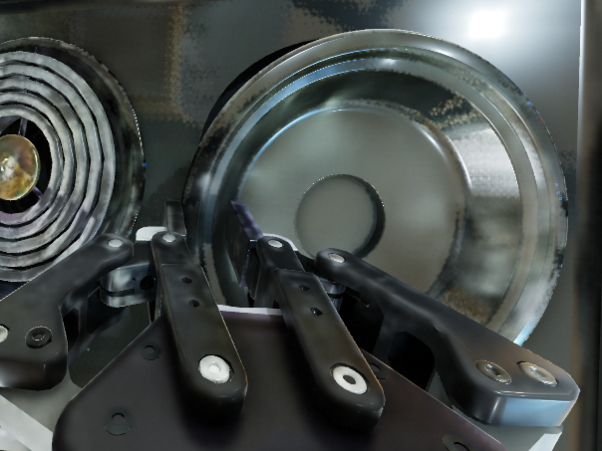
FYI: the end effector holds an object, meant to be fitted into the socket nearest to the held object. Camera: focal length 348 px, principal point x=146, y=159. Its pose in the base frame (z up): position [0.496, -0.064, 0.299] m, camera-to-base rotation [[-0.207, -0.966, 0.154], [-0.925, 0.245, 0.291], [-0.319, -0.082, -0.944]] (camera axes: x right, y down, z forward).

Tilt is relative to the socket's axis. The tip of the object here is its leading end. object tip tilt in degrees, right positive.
-19.8
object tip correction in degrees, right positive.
19.8
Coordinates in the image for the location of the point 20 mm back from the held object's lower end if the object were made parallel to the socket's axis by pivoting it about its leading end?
x=342, y=221
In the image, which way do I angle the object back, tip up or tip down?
Tip down
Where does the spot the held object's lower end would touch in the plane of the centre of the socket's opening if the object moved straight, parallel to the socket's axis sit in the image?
x=325, y=214
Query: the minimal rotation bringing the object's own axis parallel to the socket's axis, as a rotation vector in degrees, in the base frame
[-17, 15, 0]
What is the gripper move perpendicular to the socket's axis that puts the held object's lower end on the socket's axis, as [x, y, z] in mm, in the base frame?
[30.9, -9.0, 0.0]
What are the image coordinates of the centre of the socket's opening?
x=327, y=164
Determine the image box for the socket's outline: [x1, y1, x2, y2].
[197, 37, 493, 299]
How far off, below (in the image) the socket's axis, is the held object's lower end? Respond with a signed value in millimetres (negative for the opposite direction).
32.1
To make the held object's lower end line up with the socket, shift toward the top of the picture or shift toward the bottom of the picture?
up
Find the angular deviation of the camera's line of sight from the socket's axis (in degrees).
9.6
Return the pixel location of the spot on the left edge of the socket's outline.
x=196, y=167
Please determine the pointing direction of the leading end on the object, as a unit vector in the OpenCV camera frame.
[-0.03, -0.10, 0.99]
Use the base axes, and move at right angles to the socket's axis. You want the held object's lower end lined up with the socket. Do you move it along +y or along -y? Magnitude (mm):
9.0 mm -y
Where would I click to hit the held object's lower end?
x=335, y=218
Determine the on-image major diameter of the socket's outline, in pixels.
296
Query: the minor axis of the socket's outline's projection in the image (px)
261
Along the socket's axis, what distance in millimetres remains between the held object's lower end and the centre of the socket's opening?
Can't tell exactly from nearly end-on: probably 27 to 53 mm. A side view would settle it.
